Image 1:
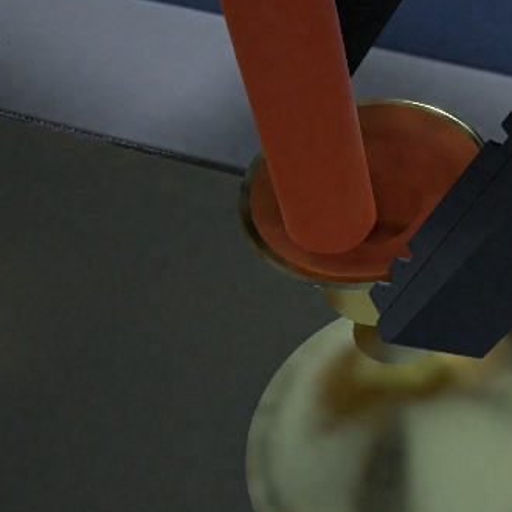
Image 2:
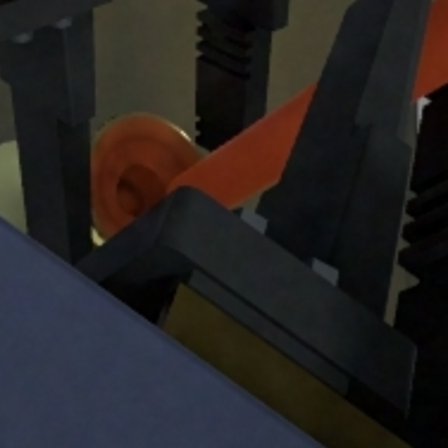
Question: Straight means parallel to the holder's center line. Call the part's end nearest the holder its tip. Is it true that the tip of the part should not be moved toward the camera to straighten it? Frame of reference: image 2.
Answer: No
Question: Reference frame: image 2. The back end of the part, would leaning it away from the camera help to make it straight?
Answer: Yes
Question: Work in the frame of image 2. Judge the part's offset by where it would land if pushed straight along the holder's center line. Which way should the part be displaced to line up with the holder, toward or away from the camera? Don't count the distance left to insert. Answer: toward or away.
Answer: toward
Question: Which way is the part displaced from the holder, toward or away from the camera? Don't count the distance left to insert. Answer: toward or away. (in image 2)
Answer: away
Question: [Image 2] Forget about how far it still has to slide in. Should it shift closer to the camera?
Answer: Yes
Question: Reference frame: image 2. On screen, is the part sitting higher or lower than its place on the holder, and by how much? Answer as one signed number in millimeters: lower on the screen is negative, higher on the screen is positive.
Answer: -7 mm
